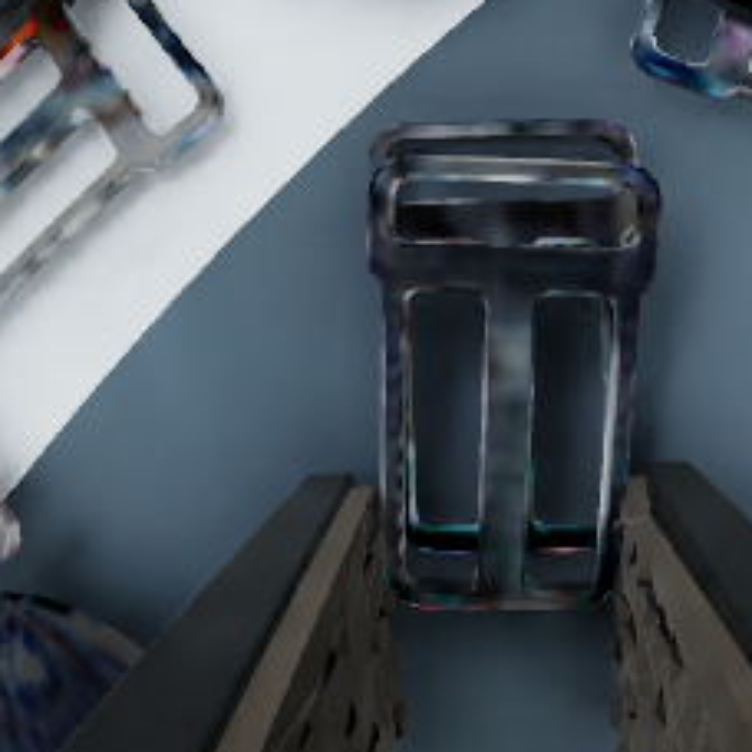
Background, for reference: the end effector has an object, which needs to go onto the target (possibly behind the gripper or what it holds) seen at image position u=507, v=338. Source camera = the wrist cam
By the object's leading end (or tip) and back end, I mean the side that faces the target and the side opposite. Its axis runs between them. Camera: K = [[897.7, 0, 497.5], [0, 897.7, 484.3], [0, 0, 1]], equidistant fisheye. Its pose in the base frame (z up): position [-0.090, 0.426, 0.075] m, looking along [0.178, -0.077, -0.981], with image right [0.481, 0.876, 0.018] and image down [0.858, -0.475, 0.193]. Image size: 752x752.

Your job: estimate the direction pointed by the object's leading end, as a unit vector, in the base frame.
[-0.07, 0.05, -1.00]
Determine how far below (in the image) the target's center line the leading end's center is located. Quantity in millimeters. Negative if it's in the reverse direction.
4
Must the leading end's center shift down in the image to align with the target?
No
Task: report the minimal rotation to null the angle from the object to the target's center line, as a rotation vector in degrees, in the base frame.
[-3, -4, 0]
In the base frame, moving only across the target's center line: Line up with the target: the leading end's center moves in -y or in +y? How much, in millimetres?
+y, 2 mm
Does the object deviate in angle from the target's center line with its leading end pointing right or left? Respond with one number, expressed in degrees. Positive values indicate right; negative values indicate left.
0.5
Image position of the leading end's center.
(508, 390)
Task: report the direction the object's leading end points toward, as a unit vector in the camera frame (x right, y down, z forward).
[-0.01, -0.28, 0.96]
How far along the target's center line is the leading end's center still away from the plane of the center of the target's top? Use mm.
Hard to tell from nearly end-on: roughly 0 to 7 mm. A side view would settle it.
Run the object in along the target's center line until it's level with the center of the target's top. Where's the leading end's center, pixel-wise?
(507, 387)
